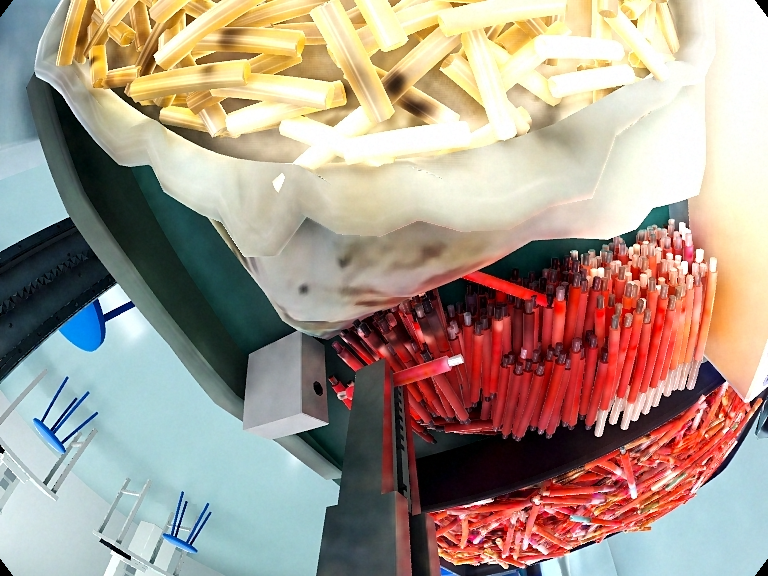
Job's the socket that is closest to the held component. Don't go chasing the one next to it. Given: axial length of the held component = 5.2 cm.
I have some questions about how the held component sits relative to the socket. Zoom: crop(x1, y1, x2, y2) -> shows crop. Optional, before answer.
crop(290, 360, 390, 460)
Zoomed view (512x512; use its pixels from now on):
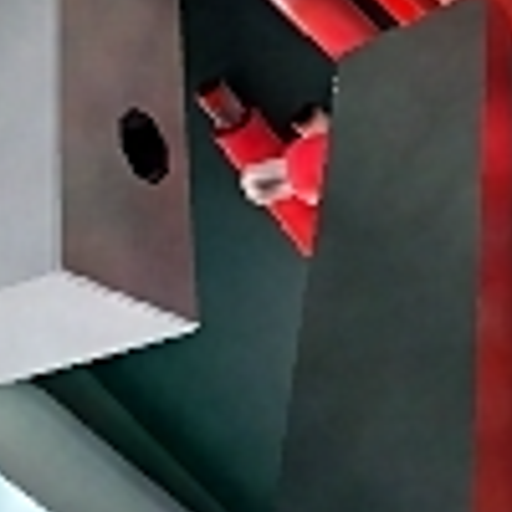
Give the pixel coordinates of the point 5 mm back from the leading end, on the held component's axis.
[302, 172]
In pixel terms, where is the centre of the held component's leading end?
[251, 186]
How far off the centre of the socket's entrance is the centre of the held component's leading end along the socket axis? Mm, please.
11.3 mm
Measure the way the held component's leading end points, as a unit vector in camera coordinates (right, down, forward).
[-0.85, 0.38, 0.37]
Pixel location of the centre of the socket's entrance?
[144, 146]
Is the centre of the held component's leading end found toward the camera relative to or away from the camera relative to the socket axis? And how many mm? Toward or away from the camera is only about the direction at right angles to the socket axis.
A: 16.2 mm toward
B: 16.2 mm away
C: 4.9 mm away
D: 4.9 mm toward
D
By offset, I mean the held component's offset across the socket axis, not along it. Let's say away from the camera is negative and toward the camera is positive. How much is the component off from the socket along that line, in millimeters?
+4.9 mm
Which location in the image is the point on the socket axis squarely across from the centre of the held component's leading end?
[253, 105]
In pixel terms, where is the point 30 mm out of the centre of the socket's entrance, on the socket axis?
[453, 28]
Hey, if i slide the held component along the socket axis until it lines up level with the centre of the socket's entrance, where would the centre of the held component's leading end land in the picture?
[138, 224]
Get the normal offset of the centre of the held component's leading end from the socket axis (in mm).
7.7 mm
